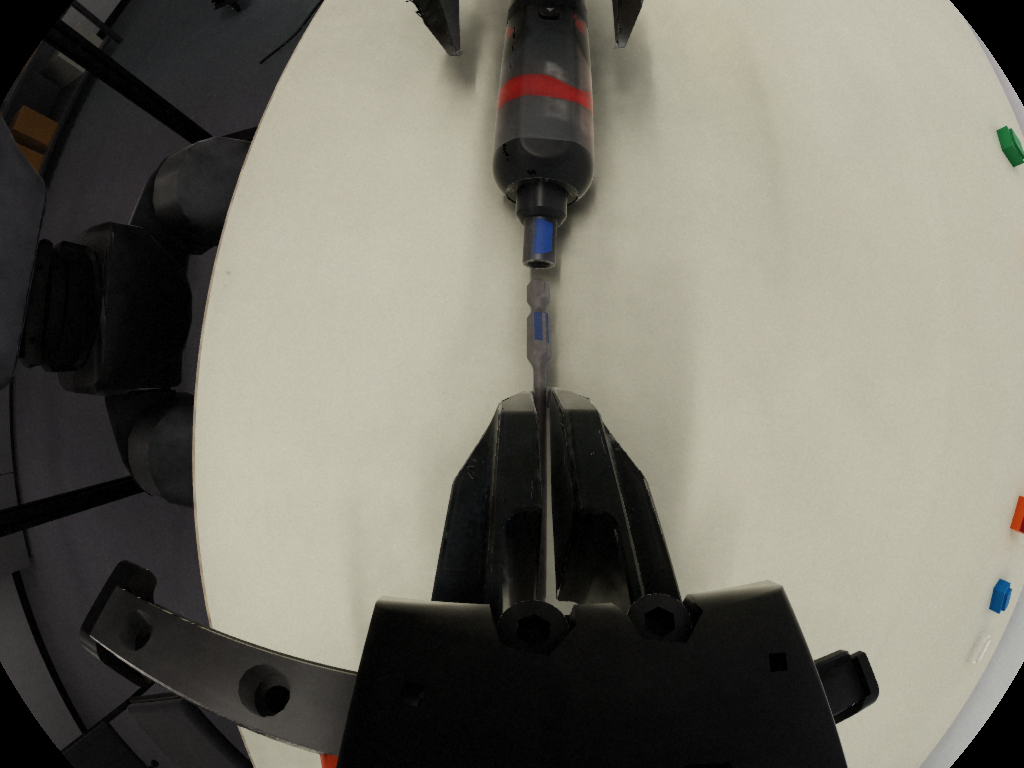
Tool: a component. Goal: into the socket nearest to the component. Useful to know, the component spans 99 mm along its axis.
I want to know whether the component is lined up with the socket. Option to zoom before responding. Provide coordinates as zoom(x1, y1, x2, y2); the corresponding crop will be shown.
zoom(480, 250, 630, 400)
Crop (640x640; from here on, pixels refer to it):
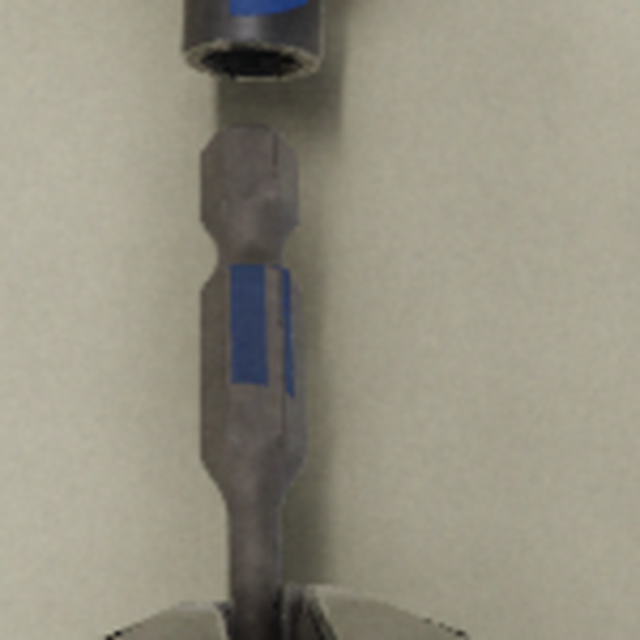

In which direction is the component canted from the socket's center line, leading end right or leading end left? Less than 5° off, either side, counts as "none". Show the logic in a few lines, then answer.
Leading end at (248, 143)
30 mm back along its center line: (254, 525)
If it were straight, that would be at (226, 558)
The difference has a component of 24.9 px right
At about 14.81 px/mm, that's 24.9 / 14.81 = 1.7 mm
Its rear end leans asin(1.7 / 30) = 3° that way, so its leading end points left
=> none

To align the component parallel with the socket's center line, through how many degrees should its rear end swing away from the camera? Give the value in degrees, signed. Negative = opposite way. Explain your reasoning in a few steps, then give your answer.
If it were straight, the component would be seen about 76° from end-on
It's seen about 54° from end-on
Its rear end leans 76 - 54 = 22° closer to the camera, so its leading end points farther from the camera
=> 22
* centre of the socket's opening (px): (251, 63)
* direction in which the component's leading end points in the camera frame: [0.02, -0.93, 0.37]
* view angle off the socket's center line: 74°
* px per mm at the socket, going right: 13.7
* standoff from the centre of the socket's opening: 6.3 mm
